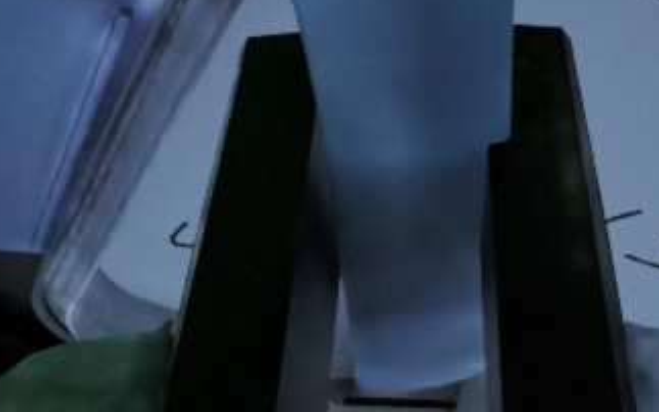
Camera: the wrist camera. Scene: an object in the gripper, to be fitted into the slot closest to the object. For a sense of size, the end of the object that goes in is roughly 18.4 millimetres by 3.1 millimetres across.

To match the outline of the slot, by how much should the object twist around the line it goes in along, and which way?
Clockwise, 12°.
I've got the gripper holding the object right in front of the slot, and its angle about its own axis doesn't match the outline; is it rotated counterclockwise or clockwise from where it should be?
It's rotated 12° counterclockwise from where it should be.
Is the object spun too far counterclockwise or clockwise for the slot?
Counterclockwise
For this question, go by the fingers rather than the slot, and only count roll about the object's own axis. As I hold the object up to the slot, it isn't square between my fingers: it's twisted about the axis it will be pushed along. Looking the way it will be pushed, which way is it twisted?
Counterclockwise
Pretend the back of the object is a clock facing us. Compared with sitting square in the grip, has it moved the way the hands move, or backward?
It has moved backward, 10°.
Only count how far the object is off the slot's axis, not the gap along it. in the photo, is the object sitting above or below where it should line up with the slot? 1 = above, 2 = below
1
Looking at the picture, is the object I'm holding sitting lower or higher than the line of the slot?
higher
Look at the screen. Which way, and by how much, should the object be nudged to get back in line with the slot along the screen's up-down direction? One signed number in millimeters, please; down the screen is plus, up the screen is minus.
+1 mm
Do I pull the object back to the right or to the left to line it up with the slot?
left
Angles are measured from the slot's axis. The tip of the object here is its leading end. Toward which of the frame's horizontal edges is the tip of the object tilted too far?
Toward the bottom edge
